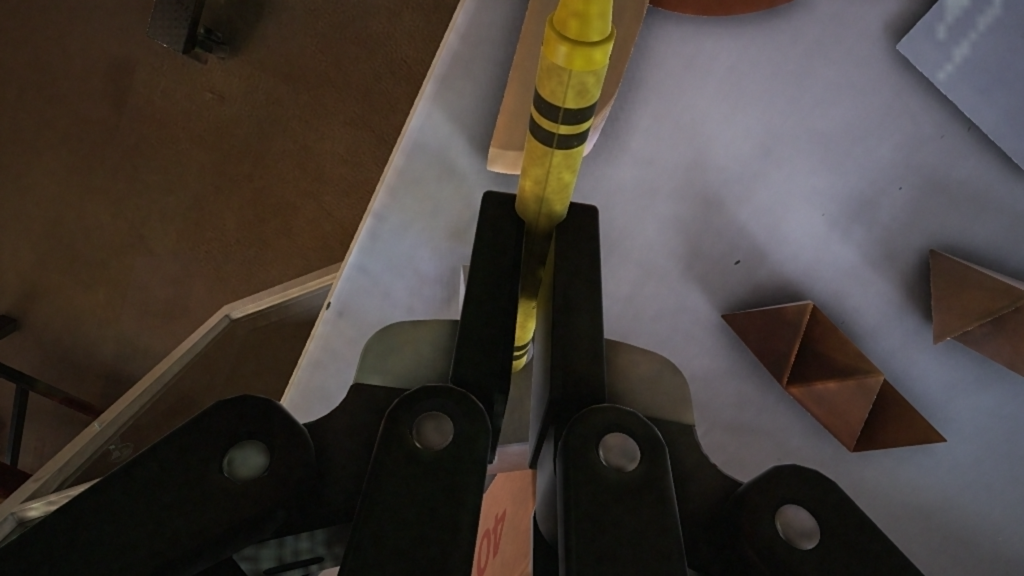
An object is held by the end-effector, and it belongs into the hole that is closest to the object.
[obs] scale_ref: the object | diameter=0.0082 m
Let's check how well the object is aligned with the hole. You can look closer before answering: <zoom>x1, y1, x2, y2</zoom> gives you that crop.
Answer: <zoom>440, 250, 600, 410</zoom>
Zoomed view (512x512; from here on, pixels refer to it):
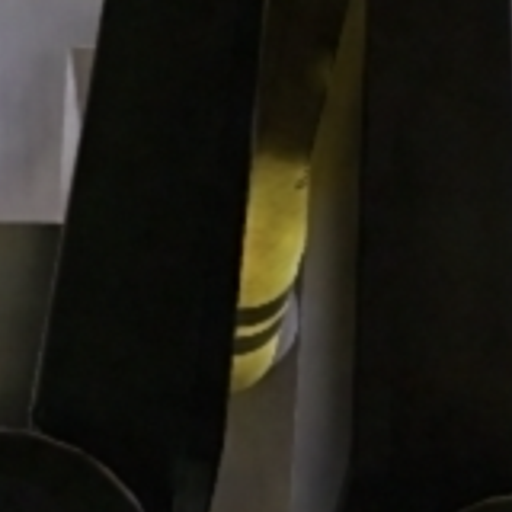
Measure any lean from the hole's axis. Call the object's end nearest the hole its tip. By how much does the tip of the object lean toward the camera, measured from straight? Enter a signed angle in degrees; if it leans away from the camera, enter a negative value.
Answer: 4°
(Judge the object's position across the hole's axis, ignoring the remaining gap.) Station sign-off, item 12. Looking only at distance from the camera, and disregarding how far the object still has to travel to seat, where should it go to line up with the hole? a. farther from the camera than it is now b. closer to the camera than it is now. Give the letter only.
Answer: a
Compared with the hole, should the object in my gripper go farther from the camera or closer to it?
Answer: It should go farther from the camera.
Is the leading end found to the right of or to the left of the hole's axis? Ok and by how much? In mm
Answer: 0.1 mm left
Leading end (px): (217, 343)
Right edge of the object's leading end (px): (273, 357)
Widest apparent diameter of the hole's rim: 145 px
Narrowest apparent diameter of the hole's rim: 131 px
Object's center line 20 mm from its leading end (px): (250, 194)
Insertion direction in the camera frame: [-0.10, 0.50, 0.86]
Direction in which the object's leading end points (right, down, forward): [-0.11, 0.56, 0.82]
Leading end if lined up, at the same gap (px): (228, 304)
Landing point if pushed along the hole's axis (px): (215, 349)
